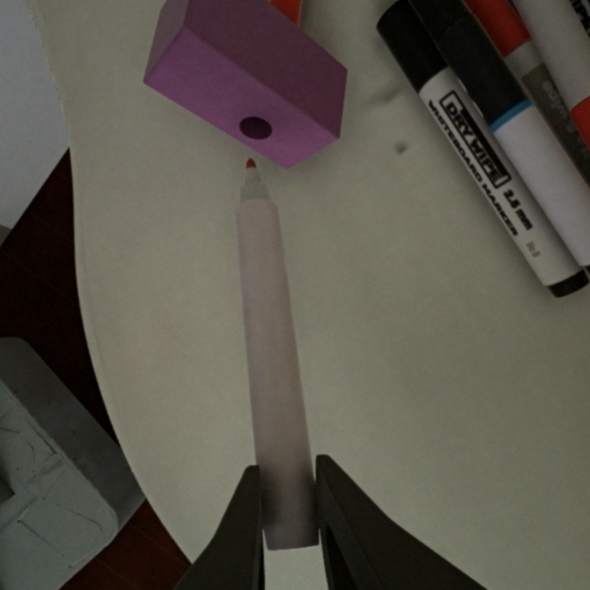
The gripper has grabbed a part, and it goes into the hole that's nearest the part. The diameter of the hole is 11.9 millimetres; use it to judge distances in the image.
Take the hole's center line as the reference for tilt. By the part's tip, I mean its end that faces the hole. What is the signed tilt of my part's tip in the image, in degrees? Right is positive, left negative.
-12°
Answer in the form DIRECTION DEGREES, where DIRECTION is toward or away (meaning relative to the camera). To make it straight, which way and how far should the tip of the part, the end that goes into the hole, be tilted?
toward 11
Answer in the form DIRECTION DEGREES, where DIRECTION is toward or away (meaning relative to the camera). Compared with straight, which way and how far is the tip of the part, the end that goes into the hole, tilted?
away 11
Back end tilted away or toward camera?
toward
